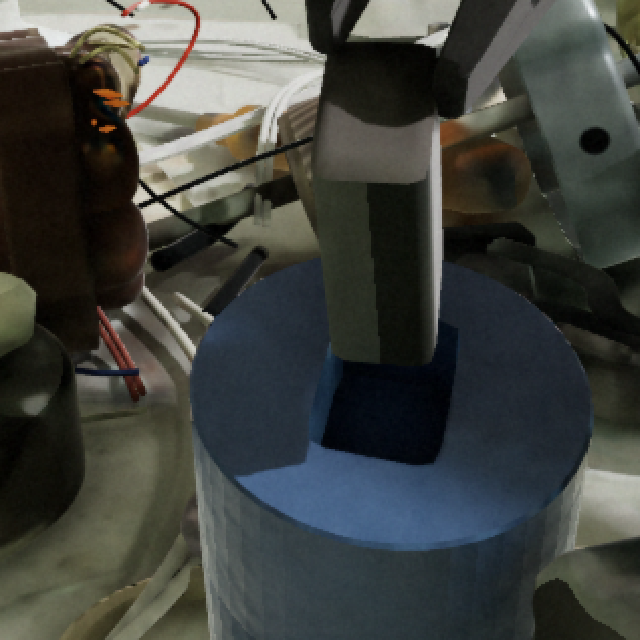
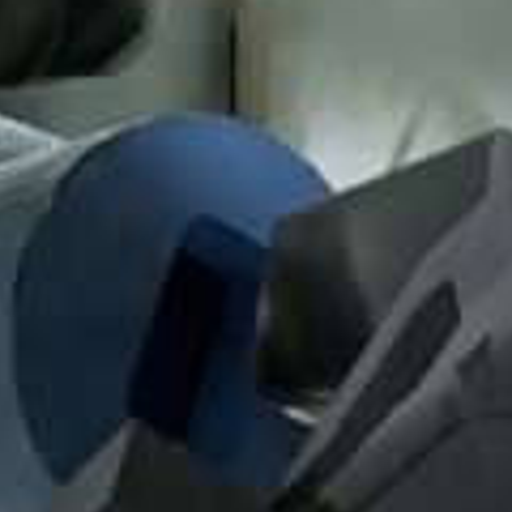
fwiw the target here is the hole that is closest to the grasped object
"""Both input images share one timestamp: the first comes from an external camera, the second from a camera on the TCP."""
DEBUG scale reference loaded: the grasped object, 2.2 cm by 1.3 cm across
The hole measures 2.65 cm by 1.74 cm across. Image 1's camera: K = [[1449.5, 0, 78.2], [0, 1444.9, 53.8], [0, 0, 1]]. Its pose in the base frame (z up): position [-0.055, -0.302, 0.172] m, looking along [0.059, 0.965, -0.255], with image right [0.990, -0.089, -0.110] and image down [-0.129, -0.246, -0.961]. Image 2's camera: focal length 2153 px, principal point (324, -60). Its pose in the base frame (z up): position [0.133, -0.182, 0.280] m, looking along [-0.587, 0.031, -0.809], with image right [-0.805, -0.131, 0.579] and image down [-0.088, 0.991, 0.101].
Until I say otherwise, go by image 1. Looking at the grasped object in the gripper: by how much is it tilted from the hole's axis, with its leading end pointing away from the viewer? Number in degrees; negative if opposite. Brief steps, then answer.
Leading end at (388, 298)
30 mm back along its center line: (377, 140)
If it were straight, that would be at (394, 113)
The difference has a component of 25.5 px toward the viewer
At about 5.2 px/mm, that's 25.5 / 5.2 = 4.9 mm
Its back end leans asin(4.9 / 30) = 9° that way, so its leading end points away from the viewer
=> 9
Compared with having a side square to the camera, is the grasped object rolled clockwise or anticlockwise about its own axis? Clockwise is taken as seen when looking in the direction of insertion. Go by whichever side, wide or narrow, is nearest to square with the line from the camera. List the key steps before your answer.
Across its leading end, its midline runs from (337, 294) to (440, 302)
Square to the camera, that would run from (337, 300) to (439, 296)
So it's rolled about 8° clockwise
=> clockwise
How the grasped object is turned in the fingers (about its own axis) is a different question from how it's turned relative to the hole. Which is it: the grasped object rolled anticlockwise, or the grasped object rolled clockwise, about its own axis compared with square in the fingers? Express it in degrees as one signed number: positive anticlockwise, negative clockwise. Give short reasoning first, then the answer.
Across its leading end, its midline runs from (337, 294) to (440, 302)
Square in the fingers, that would run from (341, 283) to (437, 313)
So it's rolled about 16° anticlockwise
=> 16
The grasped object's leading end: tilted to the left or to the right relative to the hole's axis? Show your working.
Leading end at (388, 298)
30 mm back along its center line: (377, 140)
If it were straight, that would be at (394, 113)
The difference has a component of 15.3 px to the left
At about 8.78 px/mm, that's 15.3 / 8.78 = 1.7 mm
Its back end leans asin(1.7 / 30) = 3° that way, so its leading end points to the right
=> right
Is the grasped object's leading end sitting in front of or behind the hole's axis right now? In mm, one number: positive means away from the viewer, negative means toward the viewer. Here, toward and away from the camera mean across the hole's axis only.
-0.3
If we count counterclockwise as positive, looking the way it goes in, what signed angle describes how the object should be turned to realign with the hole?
-5°
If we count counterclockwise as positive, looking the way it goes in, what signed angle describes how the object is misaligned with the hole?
5°
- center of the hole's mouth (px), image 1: (386, 381)
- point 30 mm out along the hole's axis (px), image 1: (391, 213)
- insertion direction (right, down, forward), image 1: [0.10, 0.82, 0.56]
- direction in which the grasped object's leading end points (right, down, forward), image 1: [0.18, 0.72, 0.67]
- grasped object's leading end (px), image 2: (296, 322)
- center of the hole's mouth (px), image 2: (214, 338)
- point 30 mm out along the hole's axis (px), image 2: (375, 313)
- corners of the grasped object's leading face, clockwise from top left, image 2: (266, 211), (350, 255), (327, 437), (238, 395)
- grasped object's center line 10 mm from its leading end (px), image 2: (357, 301)
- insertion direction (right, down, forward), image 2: [-0.61, 0.23, 0.76]
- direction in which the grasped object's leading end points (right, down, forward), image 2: [-0.67, 0.35, 0.65]
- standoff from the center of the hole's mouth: 15.9 mm
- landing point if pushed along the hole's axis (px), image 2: (215, 335)
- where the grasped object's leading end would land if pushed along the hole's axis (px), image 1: (385, 383)
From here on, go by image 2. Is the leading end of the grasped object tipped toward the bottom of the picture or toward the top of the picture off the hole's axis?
down
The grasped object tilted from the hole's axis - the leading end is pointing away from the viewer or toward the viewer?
toward
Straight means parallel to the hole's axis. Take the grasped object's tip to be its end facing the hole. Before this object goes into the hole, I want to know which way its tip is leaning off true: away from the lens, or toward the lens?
Toward the lens
